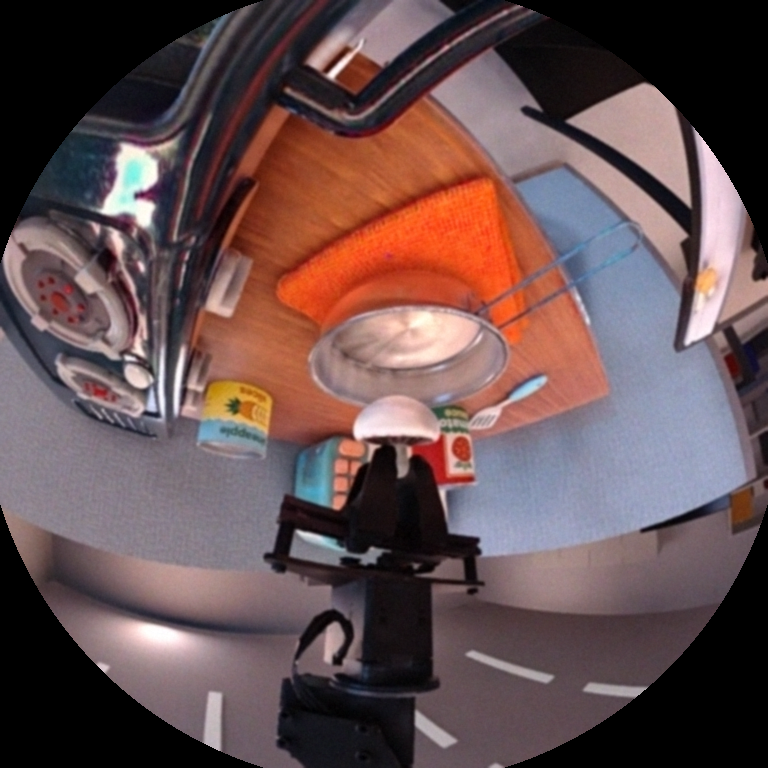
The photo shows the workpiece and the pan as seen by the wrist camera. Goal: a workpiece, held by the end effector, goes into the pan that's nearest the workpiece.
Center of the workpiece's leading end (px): [397, 396]
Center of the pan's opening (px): [408, 374]
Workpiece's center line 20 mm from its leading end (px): [396, 433]
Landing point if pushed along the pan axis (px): [396, 389]
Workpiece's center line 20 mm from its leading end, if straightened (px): [398, 432]

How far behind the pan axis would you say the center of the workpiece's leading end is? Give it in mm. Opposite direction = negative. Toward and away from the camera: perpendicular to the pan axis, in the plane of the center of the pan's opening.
16

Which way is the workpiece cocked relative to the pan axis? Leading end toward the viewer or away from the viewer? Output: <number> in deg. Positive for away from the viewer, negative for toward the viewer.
-7
